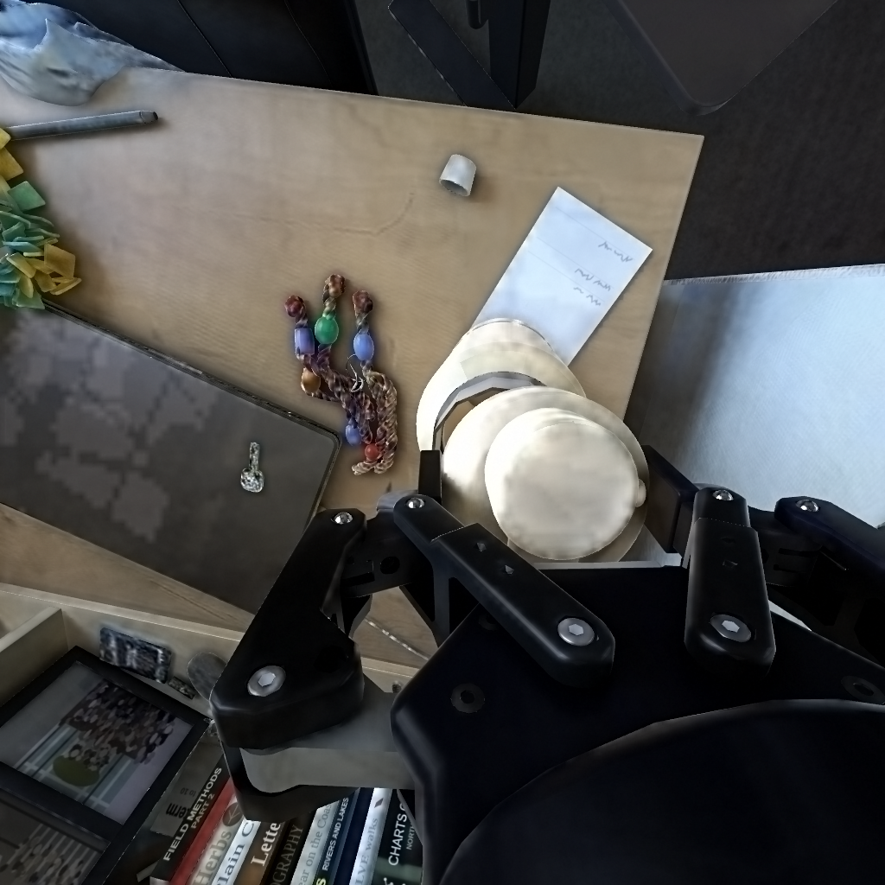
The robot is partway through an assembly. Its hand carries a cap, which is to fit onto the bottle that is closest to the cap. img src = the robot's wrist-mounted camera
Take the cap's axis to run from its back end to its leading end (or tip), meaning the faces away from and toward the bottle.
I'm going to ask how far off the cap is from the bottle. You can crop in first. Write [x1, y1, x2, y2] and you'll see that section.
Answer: [340, 280, 730, 670]
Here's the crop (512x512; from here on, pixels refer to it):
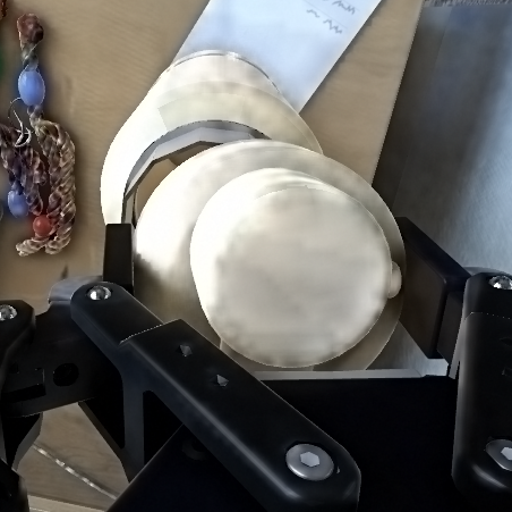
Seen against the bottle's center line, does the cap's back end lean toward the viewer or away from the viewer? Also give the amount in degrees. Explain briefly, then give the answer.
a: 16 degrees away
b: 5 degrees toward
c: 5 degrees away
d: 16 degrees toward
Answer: Leading end at [251, 260]
30 mm back along its center line: [274, 296]
If it were straight, that would be at [260, 308]
The difference has a component of 9.9 px toward the viewer
At about 3.74 px/mm, that's 9.9 / 3.74 = 2.6 mm
Its back end leans asin(2.6 / 30) = 5° that way, so its leading end points away from the viewer
Answer: b
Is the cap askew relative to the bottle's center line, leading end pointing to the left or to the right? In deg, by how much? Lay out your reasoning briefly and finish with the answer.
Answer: Leading end at [251, 260]
30 mm back along its center line: [274, 296]
If it were straight, that would be at [260, 308]
The difference has a component of 15.8 px to the right
At about 4.22 px/mm, that's 15.8 / 4.22 = 3.7 mm
Its back end leans asin(3.7 / 30) = 7° that way, so its leading end points to the left
Answer: Left, 7 degrees
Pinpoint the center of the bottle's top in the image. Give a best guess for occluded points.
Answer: [211, 234]
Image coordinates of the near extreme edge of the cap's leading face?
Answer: [240, 139]
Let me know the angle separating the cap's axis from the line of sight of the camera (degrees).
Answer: 20 degrees
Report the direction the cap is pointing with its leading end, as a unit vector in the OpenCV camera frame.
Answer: [0.01, -0.22, 0.98]
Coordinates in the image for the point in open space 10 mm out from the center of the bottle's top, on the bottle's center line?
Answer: [212, 245]
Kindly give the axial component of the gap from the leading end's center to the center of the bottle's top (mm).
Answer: 23.8 mm
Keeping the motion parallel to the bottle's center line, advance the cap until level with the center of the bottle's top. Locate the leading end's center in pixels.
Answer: [246, 232]
